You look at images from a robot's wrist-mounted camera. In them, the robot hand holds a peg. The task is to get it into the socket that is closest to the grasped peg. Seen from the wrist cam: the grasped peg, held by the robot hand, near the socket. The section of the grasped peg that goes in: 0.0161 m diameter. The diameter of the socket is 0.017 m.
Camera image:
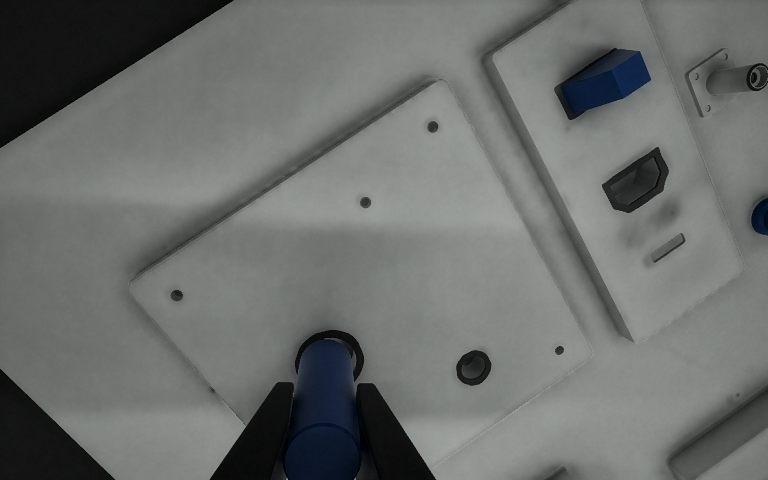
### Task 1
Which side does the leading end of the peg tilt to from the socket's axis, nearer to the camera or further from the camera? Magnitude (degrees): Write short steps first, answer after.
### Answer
If it were straight, the peg would be seen about 27° from end-on
It's seen about 23° from end-on
Its tail end leans 27 - 23 = 4° nearer to the camera, so its leading end points further from the camera
Final answer: Further, 4°
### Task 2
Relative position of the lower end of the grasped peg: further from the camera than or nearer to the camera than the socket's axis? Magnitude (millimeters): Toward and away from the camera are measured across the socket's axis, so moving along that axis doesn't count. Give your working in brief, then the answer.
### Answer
Leading end at (326, 363), socket at (329, 362)
Gap along the axis ≈ 4.0 mm
Pushed straight in, it lands at (325, 357)
Its miss has a component of 5.8 px nearer to the camera
Scale that way ≈ 2.88 px/mm
Offset = 5.8 / 2.88 = 2.0 mm
Final answer: Nearer, 2.0 mm
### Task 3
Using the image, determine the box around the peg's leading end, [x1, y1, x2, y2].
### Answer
[299, 338, 351, 388]
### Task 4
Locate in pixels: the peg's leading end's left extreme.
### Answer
(299, 367)
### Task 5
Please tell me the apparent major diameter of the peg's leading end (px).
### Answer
52 px
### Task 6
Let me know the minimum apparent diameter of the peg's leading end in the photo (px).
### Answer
49 px
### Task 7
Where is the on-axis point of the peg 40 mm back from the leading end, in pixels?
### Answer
(323, 435)
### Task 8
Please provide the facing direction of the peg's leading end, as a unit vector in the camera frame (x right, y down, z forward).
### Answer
[-0.11, -0.13, 0.98]
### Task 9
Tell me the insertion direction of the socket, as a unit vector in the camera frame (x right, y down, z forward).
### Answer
[-0.19, -0.21, 0.96]
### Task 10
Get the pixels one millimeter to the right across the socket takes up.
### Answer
3.2
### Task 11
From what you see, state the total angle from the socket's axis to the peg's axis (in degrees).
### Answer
6°
